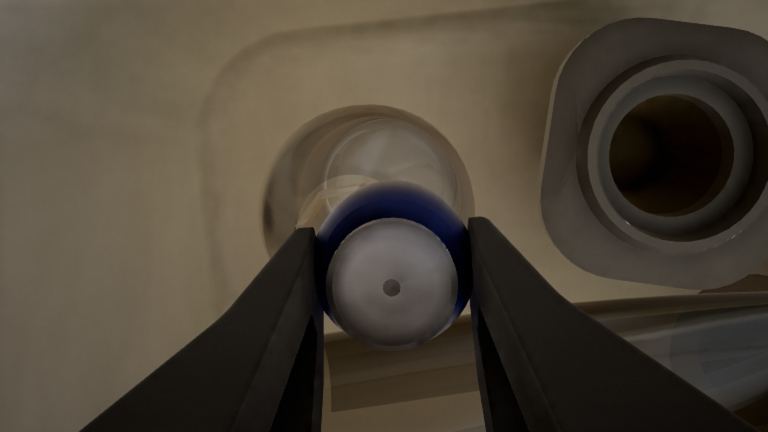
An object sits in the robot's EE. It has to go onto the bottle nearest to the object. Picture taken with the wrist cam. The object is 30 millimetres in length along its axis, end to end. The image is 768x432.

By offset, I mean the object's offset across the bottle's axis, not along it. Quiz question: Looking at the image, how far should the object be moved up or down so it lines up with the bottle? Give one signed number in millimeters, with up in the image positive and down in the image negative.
+0.8 mm

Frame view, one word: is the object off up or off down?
down

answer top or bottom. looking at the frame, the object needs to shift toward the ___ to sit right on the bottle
top

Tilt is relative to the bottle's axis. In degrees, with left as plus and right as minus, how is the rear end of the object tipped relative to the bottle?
-2°

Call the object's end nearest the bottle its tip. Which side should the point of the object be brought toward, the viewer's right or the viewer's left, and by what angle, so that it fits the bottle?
The viewer's right, 2°

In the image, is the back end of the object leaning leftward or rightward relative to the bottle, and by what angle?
Rightward, 2°

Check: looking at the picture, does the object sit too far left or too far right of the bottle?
Too far right
